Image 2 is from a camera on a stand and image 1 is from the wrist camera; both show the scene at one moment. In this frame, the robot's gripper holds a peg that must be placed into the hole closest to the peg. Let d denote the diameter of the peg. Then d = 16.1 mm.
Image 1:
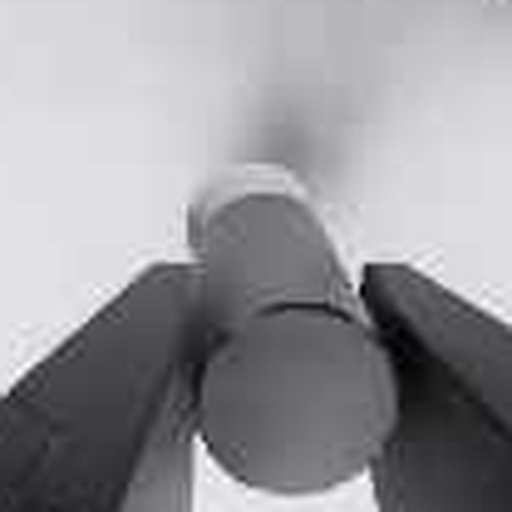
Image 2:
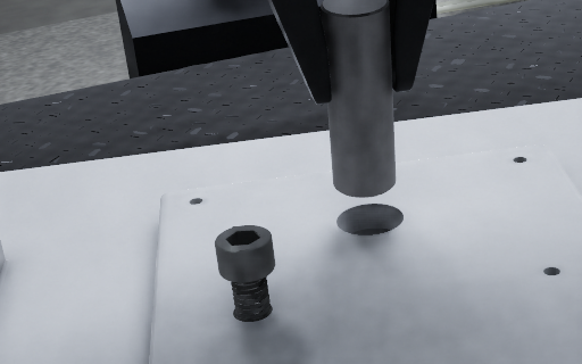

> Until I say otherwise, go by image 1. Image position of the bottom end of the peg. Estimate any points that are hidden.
(263, 258)
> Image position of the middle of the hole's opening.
(253, 229)
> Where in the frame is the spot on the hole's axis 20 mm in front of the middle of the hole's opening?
(264, 282)
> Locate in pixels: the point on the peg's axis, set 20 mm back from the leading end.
(273, 303)
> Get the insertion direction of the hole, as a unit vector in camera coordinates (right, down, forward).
[-0.05, -0.27, 0.96]
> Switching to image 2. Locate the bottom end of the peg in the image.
(364, 182)
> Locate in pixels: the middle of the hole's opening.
(369, 218)
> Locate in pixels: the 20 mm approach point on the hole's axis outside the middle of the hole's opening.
(363, 148)
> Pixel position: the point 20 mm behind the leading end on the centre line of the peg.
(360, 112)
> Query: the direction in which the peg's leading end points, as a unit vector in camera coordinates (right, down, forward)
[0.08, 0.86, 0.51]
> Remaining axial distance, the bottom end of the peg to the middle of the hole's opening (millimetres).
10.4 mm
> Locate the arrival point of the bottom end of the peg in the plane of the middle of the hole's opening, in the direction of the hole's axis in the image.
(367, 218)
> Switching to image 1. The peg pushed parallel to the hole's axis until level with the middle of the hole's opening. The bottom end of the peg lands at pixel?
(257, 232)
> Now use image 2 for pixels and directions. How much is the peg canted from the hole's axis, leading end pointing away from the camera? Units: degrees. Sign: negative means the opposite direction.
5
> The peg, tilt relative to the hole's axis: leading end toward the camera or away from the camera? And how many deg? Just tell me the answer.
5° away
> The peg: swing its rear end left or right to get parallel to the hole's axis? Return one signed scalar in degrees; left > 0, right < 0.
2
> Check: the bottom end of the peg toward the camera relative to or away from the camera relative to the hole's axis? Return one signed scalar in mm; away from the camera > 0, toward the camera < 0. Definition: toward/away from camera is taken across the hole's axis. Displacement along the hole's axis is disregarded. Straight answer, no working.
0.3
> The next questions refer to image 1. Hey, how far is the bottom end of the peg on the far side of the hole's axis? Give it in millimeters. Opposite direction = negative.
0.5
